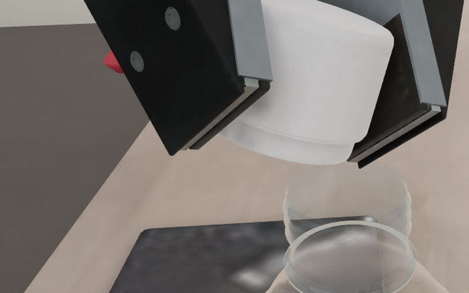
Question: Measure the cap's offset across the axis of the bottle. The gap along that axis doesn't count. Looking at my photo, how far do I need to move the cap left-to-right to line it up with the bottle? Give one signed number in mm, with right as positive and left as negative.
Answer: +12.8 mm
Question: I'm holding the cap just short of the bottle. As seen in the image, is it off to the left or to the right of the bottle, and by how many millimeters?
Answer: To the left, 12.8 mm
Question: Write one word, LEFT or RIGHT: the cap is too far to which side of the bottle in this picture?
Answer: LEFT
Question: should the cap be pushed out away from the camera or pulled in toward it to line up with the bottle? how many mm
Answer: pushed out away from the camera, 5.5 mm
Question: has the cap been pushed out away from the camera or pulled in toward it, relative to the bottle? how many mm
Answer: pulled in toward the camera, 5.5 mm
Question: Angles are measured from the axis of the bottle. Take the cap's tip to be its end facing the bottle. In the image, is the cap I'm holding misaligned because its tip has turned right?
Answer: No
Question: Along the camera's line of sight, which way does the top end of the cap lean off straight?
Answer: Away from the camera
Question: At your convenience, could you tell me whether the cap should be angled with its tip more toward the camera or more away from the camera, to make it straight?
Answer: Away
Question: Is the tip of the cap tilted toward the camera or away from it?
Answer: toward
